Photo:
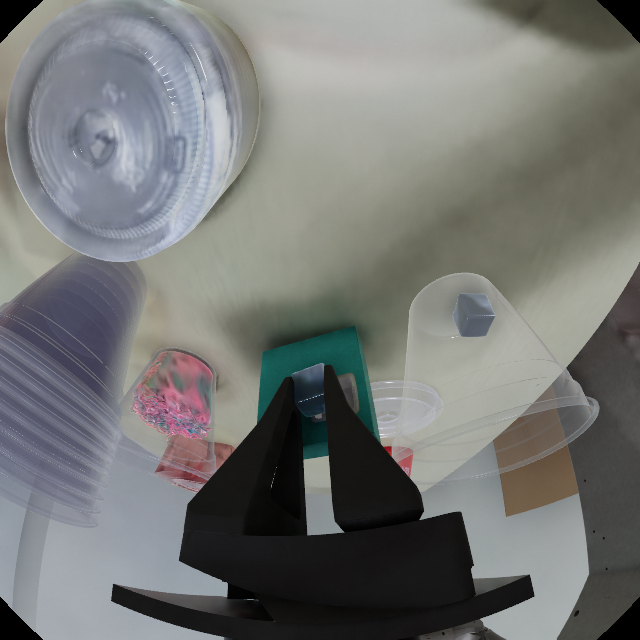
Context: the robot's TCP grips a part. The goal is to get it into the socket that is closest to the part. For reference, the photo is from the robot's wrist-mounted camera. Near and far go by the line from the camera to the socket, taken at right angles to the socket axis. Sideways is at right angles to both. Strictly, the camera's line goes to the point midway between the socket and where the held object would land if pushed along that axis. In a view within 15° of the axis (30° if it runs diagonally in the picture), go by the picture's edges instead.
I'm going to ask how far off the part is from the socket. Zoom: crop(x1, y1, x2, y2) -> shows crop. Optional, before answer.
crop(270, 350, 400, 480)
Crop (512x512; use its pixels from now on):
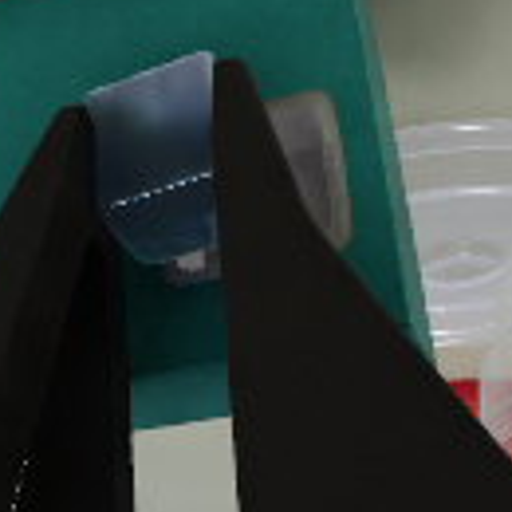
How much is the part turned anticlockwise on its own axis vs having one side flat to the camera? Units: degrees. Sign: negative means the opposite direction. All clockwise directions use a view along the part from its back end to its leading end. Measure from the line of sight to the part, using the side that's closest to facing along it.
-22
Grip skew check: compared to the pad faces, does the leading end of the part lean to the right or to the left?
Right
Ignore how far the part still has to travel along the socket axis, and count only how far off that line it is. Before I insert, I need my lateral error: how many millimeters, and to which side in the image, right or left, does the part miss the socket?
5.4 mm, left
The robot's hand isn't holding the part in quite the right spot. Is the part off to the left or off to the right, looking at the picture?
It's off to the left.
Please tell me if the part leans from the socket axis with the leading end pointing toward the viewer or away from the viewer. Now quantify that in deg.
Away, 4°
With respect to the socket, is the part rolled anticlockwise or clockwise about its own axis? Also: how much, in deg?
Anticlockwise, 7°
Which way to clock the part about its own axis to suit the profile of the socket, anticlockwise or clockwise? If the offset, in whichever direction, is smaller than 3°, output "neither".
Clockwise
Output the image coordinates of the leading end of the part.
[201, 190]
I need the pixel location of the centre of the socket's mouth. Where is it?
[249, 185]
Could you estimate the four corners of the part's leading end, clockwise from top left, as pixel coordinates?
[124, 154], [254, 110], [284, 228], [145, 272]
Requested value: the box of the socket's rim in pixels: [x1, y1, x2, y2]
[169, 99, 339, 273]
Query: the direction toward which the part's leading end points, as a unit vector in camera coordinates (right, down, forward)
[0.31, 0.62, 0.72]
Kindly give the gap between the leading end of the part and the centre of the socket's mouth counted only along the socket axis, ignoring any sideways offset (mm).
2.6 mm
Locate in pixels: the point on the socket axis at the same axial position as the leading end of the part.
[243, 176]
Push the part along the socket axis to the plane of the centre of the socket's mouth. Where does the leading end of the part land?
[207, 199]
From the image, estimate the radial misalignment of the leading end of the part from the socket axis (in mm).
5.8 mm
